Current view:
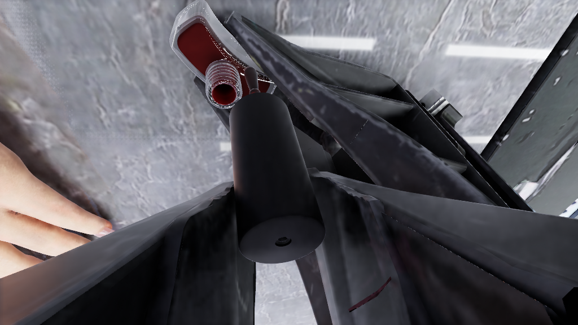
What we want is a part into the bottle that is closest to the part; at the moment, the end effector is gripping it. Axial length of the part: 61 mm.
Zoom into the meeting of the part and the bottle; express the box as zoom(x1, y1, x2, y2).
zoom(180, 0, 320, 140)
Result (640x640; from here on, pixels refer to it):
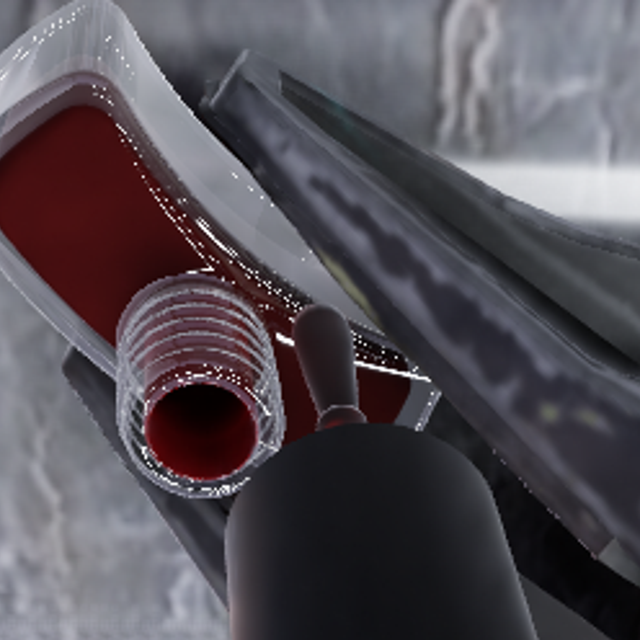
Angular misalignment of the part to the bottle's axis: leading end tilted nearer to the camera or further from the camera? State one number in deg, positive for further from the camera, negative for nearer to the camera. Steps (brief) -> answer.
If it were straight, the part would be seen about 25° from end-on
It's seen about 28° from end-on
Its back end leans 28 - 25 = 3° further from the camera, so its leading end points nearer to the camera
Answer: -3
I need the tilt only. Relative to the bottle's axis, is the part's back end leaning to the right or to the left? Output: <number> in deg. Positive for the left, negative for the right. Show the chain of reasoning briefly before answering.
Leading end at (319, 324)
30 mm back along its center line: (370, 597)
If it were straight, that would be at (359, 576)
The difference has a component of 11.0 px to the right
At about 19.21 px/mm, that's 11.0 / 19.21 = 0.6 mm
Its back end leans asin(0.6 / 30) = 1° that way, so its leading end points to the left
Answer: -1
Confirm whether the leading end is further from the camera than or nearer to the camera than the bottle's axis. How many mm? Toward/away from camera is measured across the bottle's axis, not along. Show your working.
Leading end at (319, 324), bottle at (201, 432)
Gap along the axis ≈ 0.8 mm
Pushed straight in, it lands at (318, 319)
Its miss has a component of 108.7 px nearer to the camera
Scale that way ≈ 13.34 px/mm
Offset = 108.7 / 13.34 = 8.1 mm
Answer: Nearer, 8.1 mm
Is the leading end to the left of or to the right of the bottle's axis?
Right
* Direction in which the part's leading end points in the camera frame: [-0.18, -0.69, 0.70]
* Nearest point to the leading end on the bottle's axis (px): (201, 438)
